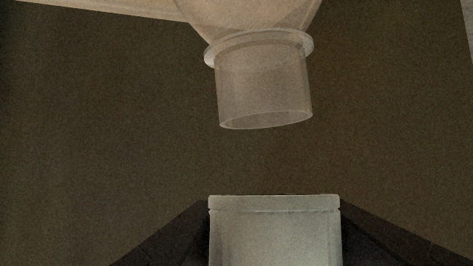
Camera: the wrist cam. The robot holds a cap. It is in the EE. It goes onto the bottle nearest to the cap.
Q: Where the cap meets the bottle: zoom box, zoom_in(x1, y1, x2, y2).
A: zoom_in(160, 6, 420, 266)
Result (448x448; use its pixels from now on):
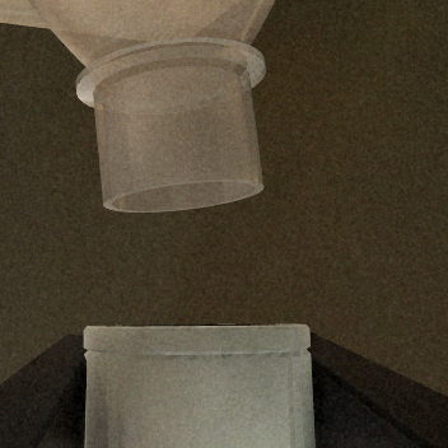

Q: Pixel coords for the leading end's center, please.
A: [194, 325]

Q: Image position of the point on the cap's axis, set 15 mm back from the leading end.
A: [197, 431]

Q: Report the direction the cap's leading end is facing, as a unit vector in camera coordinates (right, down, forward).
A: [-0.01, -0.99, 0.15]

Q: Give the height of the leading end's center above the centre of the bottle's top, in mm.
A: 19.4 mm

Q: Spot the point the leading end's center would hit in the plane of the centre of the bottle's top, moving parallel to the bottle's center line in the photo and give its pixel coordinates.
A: [180, 194]

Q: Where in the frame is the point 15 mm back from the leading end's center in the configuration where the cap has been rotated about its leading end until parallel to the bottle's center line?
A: [206, 431]

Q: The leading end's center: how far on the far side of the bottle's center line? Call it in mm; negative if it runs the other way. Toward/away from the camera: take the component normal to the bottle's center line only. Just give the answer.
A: -2.9

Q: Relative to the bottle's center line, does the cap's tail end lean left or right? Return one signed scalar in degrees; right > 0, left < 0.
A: -4.9
